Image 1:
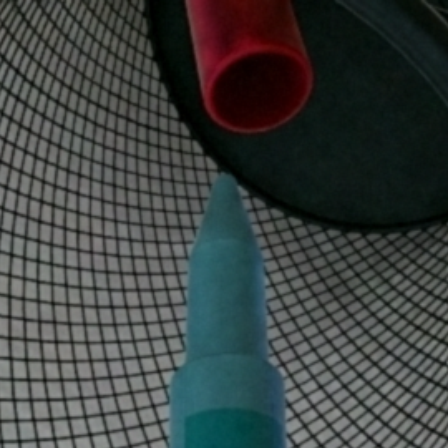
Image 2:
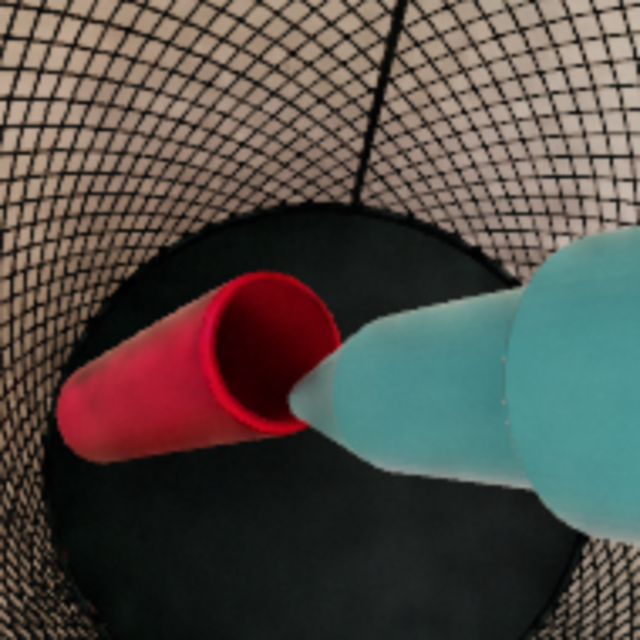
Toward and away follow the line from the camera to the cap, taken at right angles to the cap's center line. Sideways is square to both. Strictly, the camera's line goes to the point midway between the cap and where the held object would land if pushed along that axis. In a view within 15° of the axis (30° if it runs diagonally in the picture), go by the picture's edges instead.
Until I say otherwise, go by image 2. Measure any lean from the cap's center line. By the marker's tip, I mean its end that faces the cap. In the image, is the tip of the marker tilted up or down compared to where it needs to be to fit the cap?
up
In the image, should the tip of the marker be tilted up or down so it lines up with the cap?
down
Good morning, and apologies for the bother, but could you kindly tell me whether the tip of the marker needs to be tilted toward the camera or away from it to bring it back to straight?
Toward
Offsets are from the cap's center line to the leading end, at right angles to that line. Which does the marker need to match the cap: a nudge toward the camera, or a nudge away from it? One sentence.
It needs a nudge away from the camera.
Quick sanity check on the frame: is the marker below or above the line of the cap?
Below
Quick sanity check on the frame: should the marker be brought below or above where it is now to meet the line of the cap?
Above
